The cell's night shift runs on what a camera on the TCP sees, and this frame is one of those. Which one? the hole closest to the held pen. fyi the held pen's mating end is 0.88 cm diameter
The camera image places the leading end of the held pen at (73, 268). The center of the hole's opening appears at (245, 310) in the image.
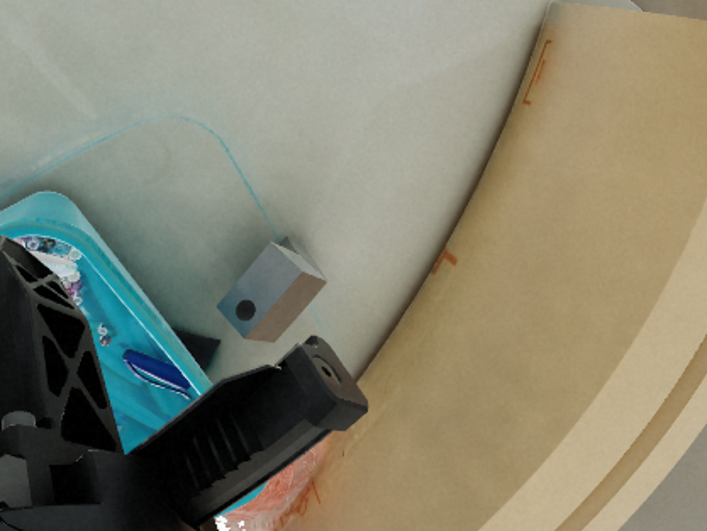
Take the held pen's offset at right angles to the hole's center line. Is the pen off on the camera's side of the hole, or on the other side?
the other side
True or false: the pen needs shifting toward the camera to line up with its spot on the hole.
True
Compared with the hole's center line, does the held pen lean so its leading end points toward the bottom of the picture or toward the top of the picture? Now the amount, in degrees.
8.0° up
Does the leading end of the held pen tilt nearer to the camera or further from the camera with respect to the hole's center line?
Further
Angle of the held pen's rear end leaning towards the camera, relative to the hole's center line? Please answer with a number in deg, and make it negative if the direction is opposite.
9.2
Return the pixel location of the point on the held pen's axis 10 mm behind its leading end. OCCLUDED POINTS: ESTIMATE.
(53, 267)
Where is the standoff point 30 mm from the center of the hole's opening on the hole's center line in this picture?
(210, 302)
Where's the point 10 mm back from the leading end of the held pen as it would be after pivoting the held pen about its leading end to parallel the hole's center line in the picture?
(51, 261)
